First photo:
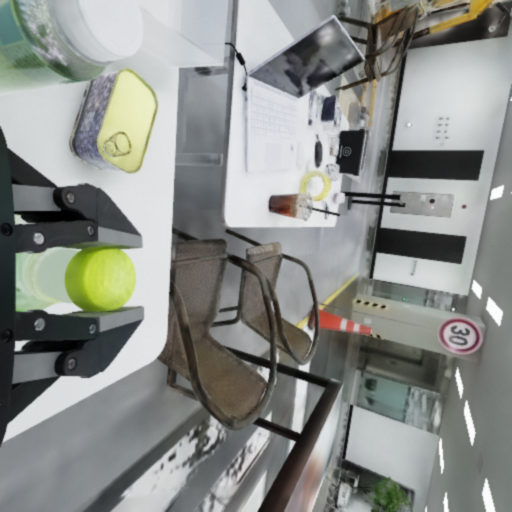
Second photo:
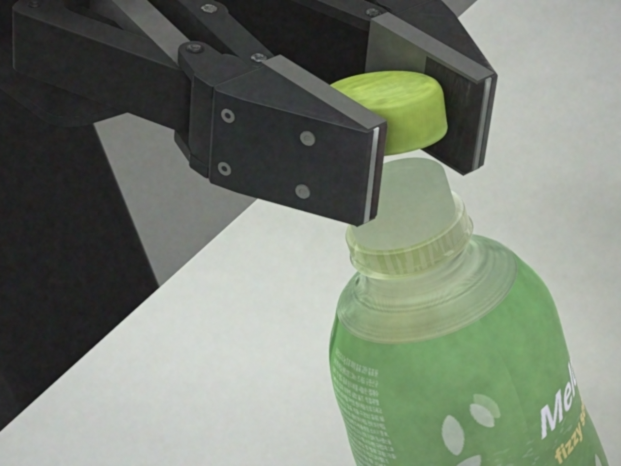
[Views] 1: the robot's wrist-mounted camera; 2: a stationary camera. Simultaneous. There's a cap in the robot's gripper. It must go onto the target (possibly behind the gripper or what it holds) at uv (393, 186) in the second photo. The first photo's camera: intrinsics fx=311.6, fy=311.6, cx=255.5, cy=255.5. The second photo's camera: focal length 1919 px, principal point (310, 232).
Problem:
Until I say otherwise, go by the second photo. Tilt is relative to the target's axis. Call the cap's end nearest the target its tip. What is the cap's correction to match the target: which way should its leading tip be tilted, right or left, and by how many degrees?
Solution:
Right, 11 degrees
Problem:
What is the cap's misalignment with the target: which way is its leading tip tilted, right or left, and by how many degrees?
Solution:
Left, 11 degrees
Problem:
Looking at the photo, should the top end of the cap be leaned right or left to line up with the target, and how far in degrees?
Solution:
Left, 11°
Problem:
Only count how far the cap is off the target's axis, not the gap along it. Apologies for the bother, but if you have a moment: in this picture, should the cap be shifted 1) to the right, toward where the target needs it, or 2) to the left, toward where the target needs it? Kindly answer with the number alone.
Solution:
2
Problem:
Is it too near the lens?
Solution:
No
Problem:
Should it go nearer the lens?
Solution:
Yes
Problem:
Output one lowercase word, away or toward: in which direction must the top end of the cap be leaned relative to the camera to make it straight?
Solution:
toward
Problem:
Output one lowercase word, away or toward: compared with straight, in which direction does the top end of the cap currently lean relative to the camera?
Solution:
away
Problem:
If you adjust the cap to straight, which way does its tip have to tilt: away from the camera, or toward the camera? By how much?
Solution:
Away from the camera, 8 degrees
